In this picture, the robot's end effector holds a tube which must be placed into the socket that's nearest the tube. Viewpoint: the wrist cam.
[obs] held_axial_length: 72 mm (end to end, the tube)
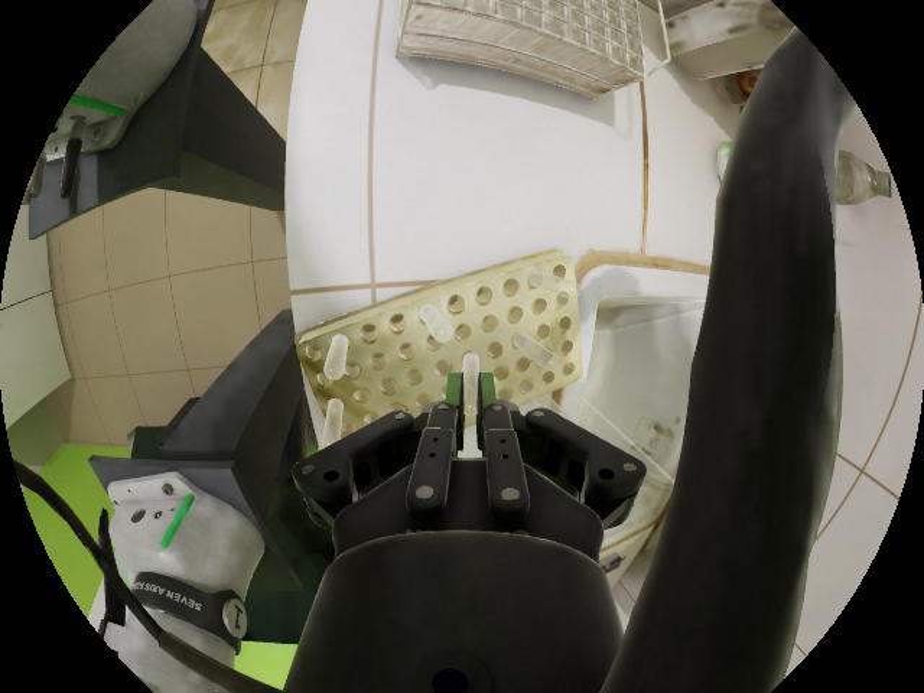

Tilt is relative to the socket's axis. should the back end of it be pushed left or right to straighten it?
right
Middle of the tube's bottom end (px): [471, 359]
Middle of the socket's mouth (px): [469, 358]
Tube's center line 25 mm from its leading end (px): [470, 373]
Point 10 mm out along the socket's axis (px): [473, 363]
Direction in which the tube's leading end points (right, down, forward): [0.03, -0.34, 0.94]
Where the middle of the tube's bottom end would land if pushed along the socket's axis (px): [470, 358]
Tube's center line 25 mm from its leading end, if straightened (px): [482, 373]
